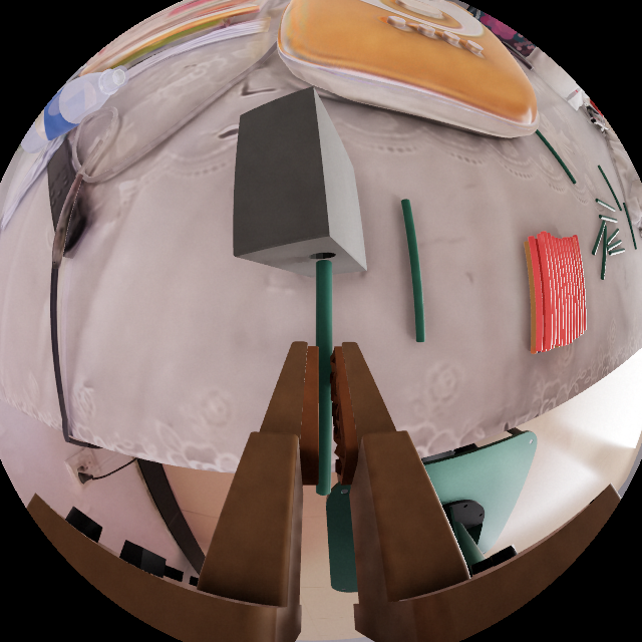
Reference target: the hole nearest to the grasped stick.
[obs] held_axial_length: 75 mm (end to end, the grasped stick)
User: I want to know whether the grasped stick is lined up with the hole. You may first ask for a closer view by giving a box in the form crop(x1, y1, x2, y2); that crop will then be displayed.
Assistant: crop(270, 250, 380, 360)
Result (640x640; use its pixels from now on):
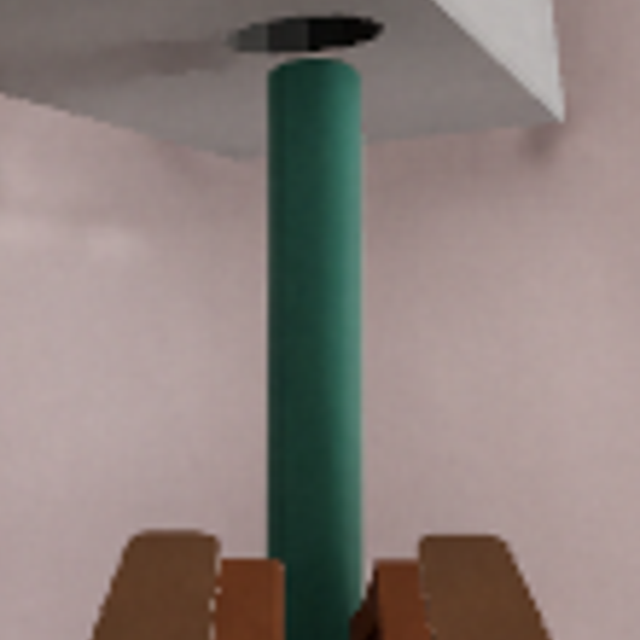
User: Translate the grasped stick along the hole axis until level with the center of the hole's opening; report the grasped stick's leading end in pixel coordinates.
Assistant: (311, 35)
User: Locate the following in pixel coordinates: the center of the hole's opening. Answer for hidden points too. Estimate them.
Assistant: (303, 35)
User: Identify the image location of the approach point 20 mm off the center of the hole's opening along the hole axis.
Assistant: (334, 412)
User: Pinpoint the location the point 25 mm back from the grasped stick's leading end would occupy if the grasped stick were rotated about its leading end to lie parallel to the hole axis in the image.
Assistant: (352, 543)
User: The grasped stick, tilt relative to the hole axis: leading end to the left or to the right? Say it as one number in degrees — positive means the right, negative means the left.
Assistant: +5
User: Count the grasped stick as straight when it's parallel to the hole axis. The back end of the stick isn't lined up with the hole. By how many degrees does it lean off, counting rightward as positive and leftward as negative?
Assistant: -5°
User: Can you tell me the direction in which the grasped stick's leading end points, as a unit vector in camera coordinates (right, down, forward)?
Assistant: [0.00, -1.00, 0.08]
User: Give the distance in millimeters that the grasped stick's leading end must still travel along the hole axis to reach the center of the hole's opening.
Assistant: 1.9 mm
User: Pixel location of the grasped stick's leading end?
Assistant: (314, 70)
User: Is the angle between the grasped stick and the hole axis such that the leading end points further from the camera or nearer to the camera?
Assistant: Further
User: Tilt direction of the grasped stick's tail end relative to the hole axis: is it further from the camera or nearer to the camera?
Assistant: Nearer
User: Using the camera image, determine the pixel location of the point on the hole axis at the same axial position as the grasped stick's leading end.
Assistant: (306, 71)
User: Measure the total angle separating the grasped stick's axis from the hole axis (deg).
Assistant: 8 deg
